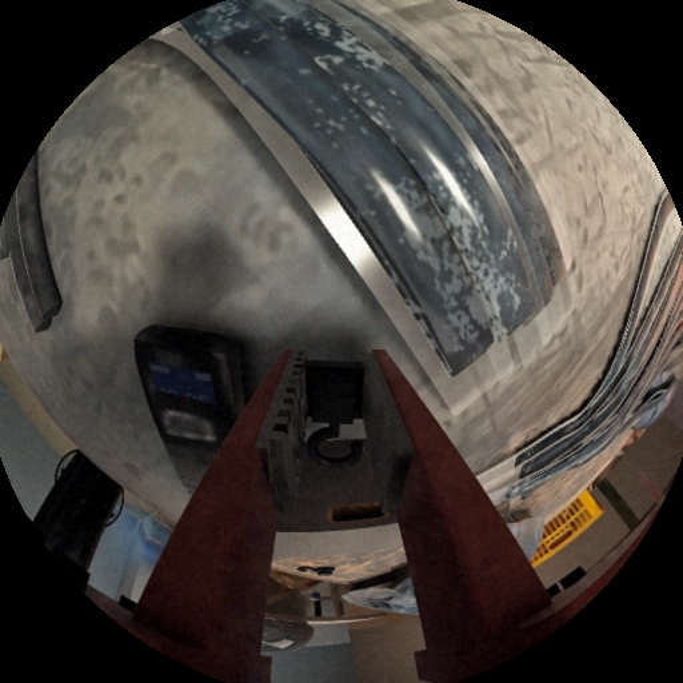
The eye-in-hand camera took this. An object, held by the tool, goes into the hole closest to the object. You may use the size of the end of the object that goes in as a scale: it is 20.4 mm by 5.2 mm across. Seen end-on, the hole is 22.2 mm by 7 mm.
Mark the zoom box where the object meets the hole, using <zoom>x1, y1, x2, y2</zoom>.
<zoom>210, 280, 490, 560</zoom>
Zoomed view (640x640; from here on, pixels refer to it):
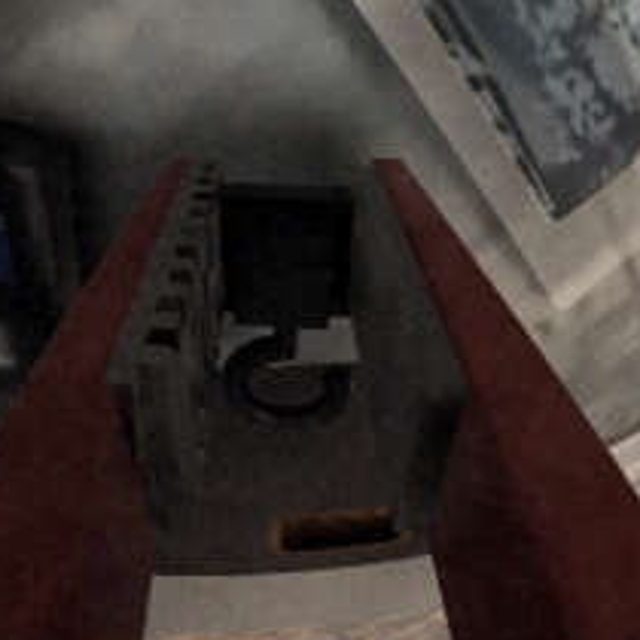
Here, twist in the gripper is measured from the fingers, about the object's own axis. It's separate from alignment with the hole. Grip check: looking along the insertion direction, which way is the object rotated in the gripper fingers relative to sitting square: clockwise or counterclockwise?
Clockwise
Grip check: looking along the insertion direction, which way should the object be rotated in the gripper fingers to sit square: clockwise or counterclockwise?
Counterclockwise
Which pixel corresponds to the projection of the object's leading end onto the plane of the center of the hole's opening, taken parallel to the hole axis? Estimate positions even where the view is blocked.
(286, 477)
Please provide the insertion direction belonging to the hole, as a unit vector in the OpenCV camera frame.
[-0.01, 0.92, 0.40]
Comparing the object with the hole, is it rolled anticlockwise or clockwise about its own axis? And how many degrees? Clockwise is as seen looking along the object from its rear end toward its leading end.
9.5° clockwise
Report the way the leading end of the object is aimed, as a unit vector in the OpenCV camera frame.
[-0.01, 0.93, 0.37]
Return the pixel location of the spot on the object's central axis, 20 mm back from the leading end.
(285, 338)
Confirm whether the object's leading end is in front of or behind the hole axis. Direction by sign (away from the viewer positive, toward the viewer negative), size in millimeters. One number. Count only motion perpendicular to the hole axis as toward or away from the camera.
+11.1
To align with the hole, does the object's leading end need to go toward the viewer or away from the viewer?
toward
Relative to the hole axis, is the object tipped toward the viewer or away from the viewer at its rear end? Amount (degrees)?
1.7° away
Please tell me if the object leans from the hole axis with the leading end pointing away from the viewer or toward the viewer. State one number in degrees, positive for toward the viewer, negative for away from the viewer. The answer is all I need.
+1.7
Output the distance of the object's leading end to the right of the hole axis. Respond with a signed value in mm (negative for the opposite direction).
-9.9
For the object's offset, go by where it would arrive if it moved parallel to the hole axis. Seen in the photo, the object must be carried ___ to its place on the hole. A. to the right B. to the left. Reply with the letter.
A
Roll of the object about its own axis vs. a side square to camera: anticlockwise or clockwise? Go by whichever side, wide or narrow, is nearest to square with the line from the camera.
clockwise
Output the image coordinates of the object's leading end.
(286, 426)
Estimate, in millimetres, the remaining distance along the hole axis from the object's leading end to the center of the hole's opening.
16.5 mm
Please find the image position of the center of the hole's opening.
(339, 531)
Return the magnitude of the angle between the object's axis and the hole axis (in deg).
1.7
